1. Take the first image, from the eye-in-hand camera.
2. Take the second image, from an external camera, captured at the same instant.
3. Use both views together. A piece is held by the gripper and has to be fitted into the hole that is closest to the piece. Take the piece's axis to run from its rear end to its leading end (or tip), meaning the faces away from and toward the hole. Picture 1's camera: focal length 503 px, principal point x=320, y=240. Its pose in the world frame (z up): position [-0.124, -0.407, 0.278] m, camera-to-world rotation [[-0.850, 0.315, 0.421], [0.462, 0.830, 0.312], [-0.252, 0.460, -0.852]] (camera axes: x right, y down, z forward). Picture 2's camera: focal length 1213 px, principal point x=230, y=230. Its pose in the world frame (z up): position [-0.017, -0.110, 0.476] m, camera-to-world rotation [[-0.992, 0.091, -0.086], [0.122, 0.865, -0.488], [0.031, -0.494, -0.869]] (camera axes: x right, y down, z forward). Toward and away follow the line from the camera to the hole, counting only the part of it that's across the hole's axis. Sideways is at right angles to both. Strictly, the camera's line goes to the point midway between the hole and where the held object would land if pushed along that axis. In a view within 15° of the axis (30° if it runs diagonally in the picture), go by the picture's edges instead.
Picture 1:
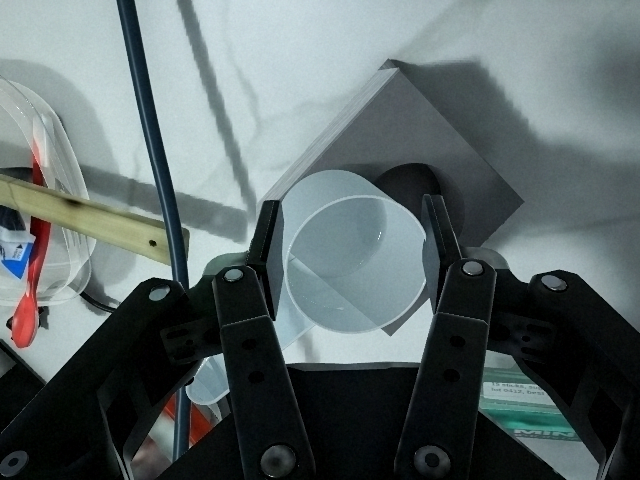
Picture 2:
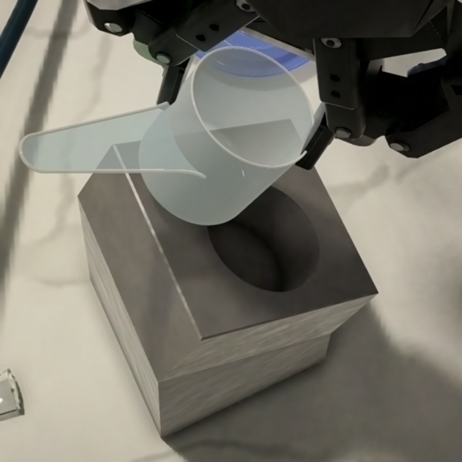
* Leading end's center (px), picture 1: x=331, y=223
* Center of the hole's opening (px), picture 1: x=411, y=218
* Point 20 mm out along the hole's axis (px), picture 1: x=426, y=231
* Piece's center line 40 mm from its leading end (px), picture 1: x=353, y=259
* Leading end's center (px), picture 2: x=192, y=172
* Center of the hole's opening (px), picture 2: x=264, y=235
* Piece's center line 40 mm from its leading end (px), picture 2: x=244, y=117
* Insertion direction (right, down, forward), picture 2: [-0.44, 0.49, 0.75]
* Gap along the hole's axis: 8 mm
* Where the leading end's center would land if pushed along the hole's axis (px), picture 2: x=183, y=183
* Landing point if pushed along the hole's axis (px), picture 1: x=328, y=219

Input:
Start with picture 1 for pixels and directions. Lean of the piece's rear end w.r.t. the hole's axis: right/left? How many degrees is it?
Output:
Right, 2 degrees

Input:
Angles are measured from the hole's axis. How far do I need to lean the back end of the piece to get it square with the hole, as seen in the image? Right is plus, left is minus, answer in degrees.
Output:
-2°

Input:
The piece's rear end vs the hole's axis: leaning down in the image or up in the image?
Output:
Down

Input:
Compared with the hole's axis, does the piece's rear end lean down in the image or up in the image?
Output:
Down

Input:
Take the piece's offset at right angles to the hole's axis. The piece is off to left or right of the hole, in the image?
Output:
Left
